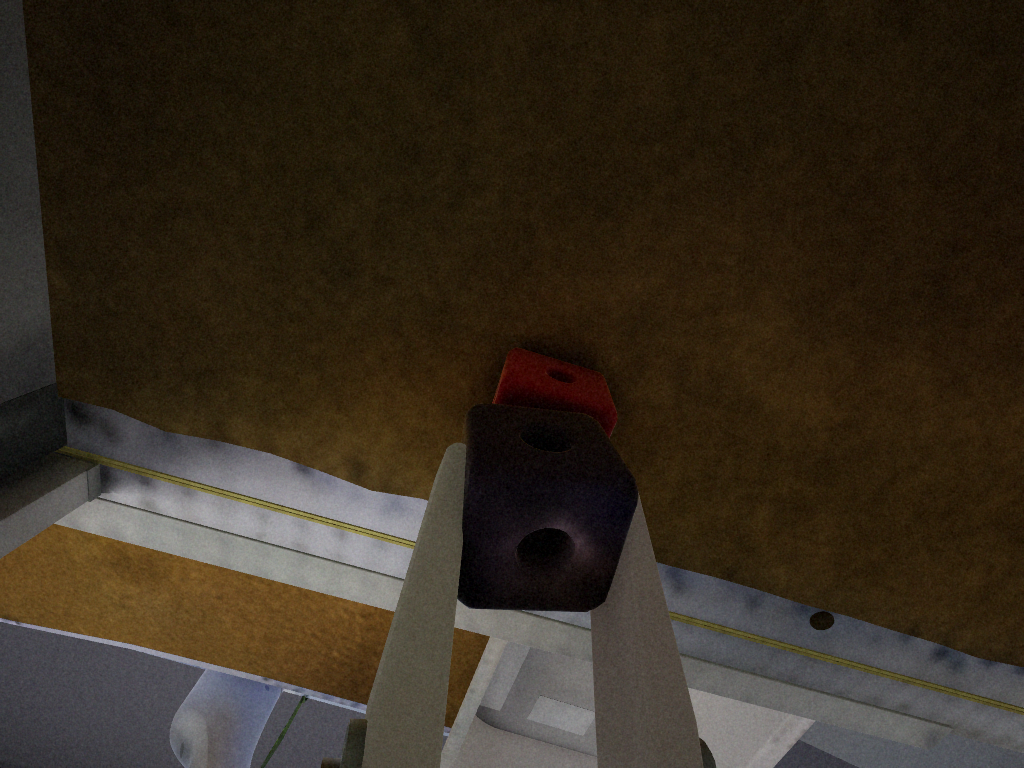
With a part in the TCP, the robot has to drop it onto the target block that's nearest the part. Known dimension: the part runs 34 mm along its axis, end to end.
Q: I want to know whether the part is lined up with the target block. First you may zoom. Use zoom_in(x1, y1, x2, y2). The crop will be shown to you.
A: zoom_in(300, 260, 650, 610)
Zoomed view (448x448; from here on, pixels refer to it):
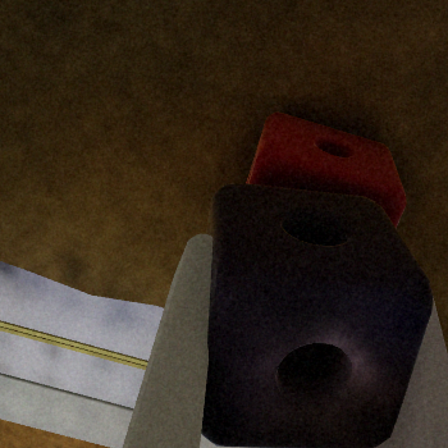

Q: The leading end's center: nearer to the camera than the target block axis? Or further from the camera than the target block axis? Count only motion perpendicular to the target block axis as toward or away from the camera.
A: further

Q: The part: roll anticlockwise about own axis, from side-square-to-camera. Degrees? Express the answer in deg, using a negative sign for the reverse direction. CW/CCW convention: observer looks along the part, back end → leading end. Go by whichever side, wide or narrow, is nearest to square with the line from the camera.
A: -23

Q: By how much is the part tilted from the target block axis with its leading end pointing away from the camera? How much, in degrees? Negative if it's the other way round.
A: 0

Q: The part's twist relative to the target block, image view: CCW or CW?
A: CCW

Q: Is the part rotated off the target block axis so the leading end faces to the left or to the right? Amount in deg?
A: left, 11 deg

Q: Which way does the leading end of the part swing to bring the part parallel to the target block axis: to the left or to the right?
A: right

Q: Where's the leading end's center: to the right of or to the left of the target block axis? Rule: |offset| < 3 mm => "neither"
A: left

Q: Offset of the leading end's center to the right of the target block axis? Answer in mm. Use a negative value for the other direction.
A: -5.4

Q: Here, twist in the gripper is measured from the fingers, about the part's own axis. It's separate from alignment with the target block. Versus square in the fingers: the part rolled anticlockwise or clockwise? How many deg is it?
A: anticlockwise, 5 deg
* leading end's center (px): (283, 258)
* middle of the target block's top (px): (310, 243)
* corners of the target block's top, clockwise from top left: (259, 156), (407, 200), (356, 321), (221, 282)
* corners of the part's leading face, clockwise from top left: (215, 176), (378, 195), (342, 328), (193, 318)
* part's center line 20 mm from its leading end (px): (299, 318)
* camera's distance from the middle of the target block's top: 12.9 cm
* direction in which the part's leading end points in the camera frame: [-0.12, -0.38, 0.92]
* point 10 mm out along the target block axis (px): (309, 268)
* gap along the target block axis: 5.1 mm
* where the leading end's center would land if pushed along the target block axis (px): (284, 245)
